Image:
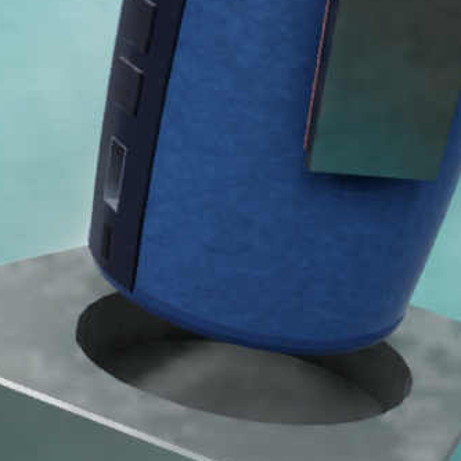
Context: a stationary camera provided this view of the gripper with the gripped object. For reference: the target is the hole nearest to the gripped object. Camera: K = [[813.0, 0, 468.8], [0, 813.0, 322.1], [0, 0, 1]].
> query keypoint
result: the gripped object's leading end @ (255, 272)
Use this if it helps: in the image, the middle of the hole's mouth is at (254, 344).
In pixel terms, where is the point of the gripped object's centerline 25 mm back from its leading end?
(281, 177)

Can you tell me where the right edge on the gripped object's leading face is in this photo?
(401, 311)

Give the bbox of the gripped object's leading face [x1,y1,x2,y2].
[88, 204, 401, 358]

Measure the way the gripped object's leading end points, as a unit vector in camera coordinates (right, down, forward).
[-0.34, 0.85, 0.40]

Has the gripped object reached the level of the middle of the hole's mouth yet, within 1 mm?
No

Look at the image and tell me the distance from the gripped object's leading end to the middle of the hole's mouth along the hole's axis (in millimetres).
14

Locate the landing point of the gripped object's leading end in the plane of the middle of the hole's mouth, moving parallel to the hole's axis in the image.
(244, 325)

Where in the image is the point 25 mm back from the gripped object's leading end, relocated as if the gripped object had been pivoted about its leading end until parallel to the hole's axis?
(276, 172)

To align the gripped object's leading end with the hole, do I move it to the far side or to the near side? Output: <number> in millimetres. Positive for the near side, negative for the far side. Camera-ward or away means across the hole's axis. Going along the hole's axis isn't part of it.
+11

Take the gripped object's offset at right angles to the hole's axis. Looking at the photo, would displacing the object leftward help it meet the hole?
No

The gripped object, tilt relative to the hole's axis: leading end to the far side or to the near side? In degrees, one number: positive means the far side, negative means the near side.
+8

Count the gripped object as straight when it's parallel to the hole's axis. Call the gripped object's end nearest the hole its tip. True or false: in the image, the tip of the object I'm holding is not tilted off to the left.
False
